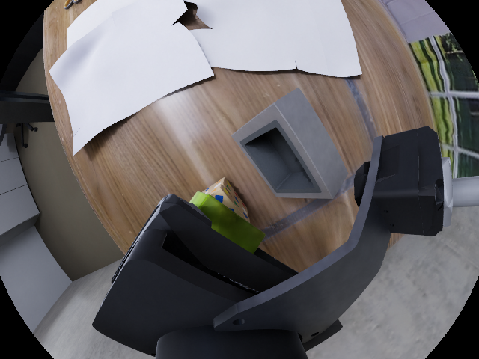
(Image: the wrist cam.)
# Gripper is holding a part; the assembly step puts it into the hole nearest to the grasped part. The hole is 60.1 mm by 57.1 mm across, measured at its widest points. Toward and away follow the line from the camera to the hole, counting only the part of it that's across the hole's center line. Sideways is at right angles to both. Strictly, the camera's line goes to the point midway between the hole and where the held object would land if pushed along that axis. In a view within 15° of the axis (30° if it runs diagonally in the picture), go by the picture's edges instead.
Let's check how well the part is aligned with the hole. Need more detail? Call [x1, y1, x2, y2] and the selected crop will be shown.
[150, 60, 350, 260]
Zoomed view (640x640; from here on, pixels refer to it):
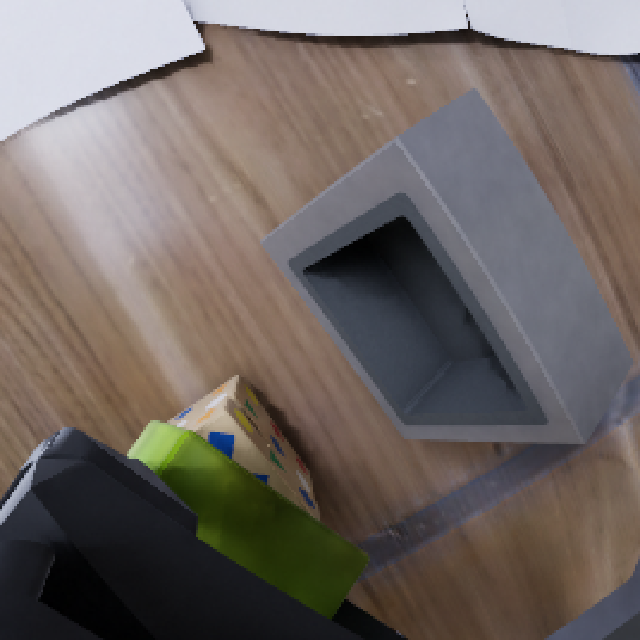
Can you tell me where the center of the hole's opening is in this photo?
[405, 332]
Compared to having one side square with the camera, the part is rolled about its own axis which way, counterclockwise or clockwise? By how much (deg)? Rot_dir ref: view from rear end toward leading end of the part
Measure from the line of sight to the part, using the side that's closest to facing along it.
20 deg clockwise
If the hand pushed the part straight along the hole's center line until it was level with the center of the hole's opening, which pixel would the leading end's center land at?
[387, 351]
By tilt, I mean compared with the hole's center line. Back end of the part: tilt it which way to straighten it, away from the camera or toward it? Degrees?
Toward the camera, 7°
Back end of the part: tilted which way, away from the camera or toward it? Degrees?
Away from the camera, 7°
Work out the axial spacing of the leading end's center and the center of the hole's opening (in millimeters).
58.2
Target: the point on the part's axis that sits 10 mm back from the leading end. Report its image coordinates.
[231, 512]
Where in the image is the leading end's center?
[251, 482]
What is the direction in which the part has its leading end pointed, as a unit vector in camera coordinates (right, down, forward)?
[0.55, -0.80, 0.24]
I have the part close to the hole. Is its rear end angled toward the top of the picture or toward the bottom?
Bottom
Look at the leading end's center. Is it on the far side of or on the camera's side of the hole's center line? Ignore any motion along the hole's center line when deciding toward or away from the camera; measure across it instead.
far side
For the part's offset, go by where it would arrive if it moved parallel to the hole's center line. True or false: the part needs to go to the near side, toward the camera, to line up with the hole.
True
